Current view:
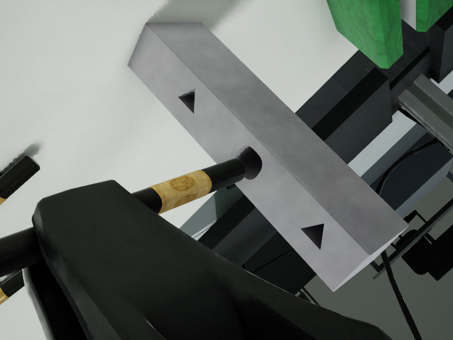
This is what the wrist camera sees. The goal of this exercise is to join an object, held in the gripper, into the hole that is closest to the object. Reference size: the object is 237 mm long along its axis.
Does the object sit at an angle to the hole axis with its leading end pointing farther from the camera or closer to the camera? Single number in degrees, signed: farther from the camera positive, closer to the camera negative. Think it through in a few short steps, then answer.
If it were straight, the object would be seen about 40° from end-on
It's seen about 40° from end-on
Its rear end leans 40 - 40 = 0°
So: 0

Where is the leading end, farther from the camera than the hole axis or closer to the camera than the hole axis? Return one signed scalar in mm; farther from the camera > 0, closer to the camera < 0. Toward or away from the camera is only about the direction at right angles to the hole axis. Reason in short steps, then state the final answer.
Leading end at (238, 169), hole at (248, 162)
Gap along the axis ≈ 8.7 mm
Pushed straight in, it lands at (255, 163)
Its miss has a component of 6.3 px closer to the camera
Scale that way ≈ 2.42 px/mm
Offset = 6.3 / 2.42 = 2.6 mm
So: -2.6

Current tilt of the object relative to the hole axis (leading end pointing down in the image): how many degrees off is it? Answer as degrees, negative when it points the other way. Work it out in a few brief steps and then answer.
Leading end at (238, 169)
30 mm back along its center line: (170, 194)
If it were straight, that would be at (169, 193)
The difference has a component of 1.6 px down in the image
At about 3.75 px/mm, that's 1.6 / 3.75 = 0.4 mm
Its rear end leans asin(0.4 / 30) = 1° that way, so its leading end points up in the image
So: -1
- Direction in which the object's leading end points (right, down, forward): [0.62, -0.22, 0.75]
